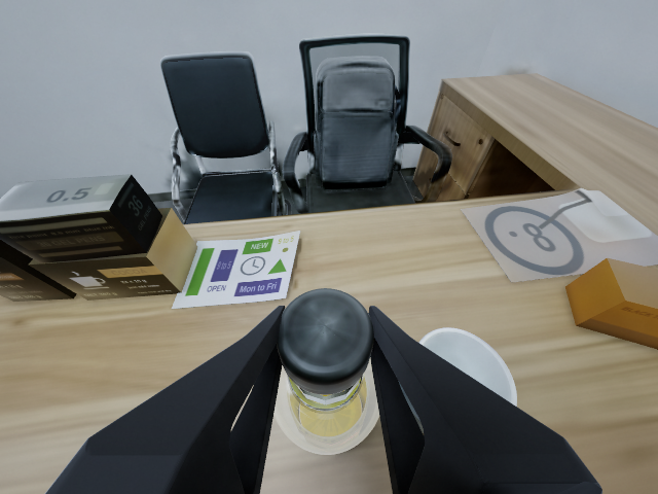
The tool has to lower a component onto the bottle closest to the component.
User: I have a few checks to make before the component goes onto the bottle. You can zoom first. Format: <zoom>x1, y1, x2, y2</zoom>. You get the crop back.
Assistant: <zoom>210, 260, 400, 450</zoom>
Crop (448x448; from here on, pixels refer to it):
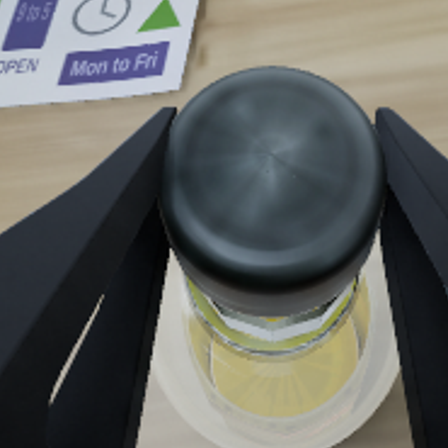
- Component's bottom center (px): (272, 198)
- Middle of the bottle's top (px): (273, 223)
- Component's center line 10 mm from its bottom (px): (271, 175)
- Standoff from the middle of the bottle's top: 3.6 mm
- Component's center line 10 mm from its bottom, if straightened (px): (270, 180)
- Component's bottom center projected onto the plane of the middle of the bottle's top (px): (272, 204)
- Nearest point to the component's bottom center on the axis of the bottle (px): (273, 218)
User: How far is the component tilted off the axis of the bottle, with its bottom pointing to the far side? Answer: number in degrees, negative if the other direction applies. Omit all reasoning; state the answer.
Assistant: -5
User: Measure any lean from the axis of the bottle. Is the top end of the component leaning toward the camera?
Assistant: No
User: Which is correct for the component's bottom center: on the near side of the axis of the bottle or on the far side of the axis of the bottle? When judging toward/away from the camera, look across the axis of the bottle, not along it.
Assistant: Far side
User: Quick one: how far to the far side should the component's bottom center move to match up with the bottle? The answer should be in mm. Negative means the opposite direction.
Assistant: -3.8
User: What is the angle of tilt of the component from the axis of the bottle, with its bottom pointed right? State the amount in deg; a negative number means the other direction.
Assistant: -2
